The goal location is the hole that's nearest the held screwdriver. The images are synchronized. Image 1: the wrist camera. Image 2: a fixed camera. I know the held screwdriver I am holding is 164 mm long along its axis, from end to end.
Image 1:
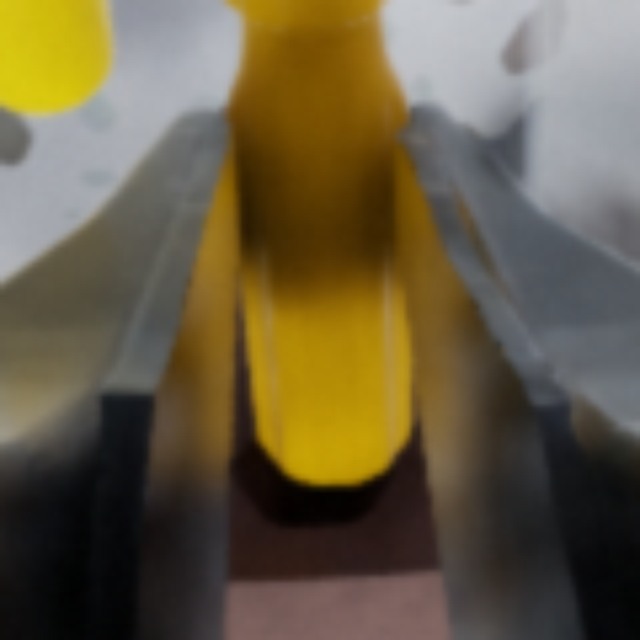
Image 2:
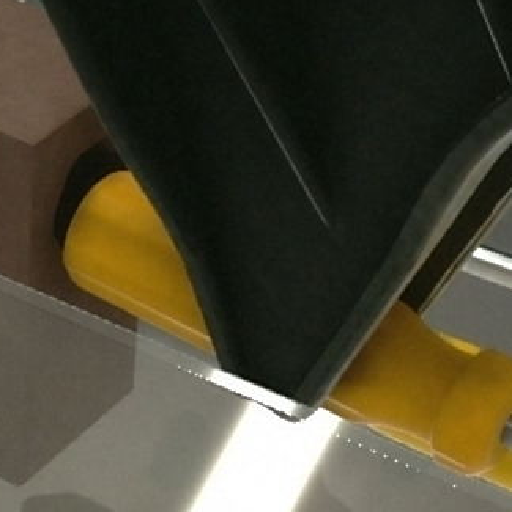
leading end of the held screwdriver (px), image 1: (335, 438)
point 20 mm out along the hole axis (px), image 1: (305, 351)
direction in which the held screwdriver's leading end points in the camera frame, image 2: [-0.82, -0.40, 0.41]
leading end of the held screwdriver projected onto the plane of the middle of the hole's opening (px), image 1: (335, 450)
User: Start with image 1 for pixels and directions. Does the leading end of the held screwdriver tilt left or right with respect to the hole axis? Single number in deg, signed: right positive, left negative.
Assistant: 0
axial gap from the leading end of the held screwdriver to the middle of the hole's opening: 2 mm
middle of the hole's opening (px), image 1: (314, 467)
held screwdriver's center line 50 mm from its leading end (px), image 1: (315, 84)
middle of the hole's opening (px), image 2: (91, 195)
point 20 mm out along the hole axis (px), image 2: (208, 246)
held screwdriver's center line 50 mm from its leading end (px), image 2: (392, 370)
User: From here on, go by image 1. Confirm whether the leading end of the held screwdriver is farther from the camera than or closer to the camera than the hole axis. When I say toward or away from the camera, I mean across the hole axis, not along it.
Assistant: farther
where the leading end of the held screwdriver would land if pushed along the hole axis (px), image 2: (80, 217)
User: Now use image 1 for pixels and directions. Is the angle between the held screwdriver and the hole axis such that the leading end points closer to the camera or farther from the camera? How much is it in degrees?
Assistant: closer, 3 degrees
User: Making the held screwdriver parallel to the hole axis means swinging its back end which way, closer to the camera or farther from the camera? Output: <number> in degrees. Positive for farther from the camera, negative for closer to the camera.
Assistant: -3
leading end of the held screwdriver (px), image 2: (92, 223)
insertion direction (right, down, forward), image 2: [-0.82, -0.36, 0.44]
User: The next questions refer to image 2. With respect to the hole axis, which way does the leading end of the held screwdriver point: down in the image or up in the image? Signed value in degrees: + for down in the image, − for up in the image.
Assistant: -2
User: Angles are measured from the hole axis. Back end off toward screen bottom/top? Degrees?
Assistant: Toward screen bottom, 2°
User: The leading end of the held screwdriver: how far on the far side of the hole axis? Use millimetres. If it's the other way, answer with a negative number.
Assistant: 0
